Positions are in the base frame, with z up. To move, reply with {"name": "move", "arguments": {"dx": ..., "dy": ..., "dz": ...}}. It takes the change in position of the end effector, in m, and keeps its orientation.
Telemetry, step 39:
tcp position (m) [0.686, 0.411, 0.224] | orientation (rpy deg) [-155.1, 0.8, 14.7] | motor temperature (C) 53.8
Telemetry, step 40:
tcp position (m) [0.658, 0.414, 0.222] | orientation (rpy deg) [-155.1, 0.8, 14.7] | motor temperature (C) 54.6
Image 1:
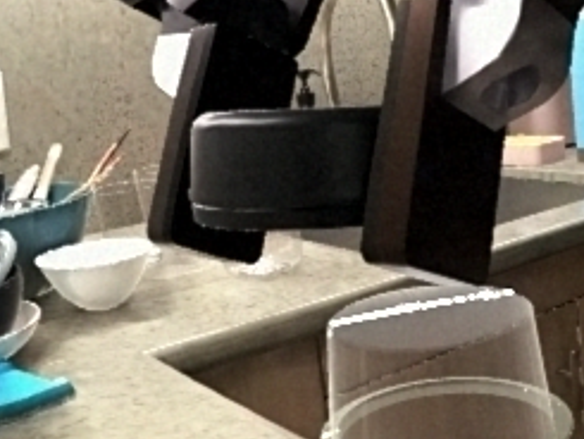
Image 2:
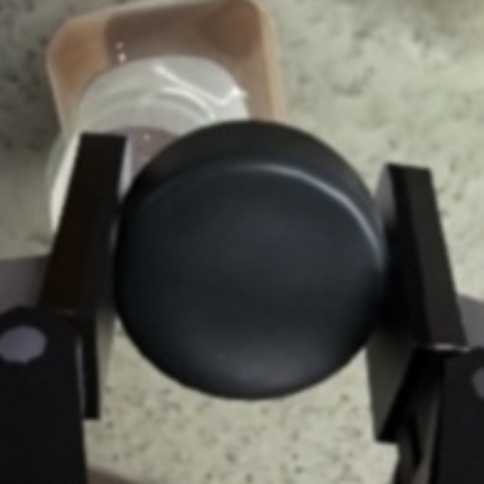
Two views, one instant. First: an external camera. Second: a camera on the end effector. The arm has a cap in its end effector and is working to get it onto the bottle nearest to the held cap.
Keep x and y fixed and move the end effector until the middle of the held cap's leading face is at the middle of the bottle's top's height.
{"name": "move", "arguments": {"dx": 0.000, "dy": 0.000, "dz": -0.015}}
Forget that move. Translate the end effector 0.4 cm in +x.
{"name": "move", "arguments": {"dx": 0.004, "dy": 0.000, "dz": 0.000}}
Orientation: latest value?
[-155.1, 0.8, 14.7]
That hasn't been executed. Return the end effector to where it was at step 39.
{"name": "move", "arguments": {"dx": 0.028, "dy": -0.003, "dz": 0.002}}
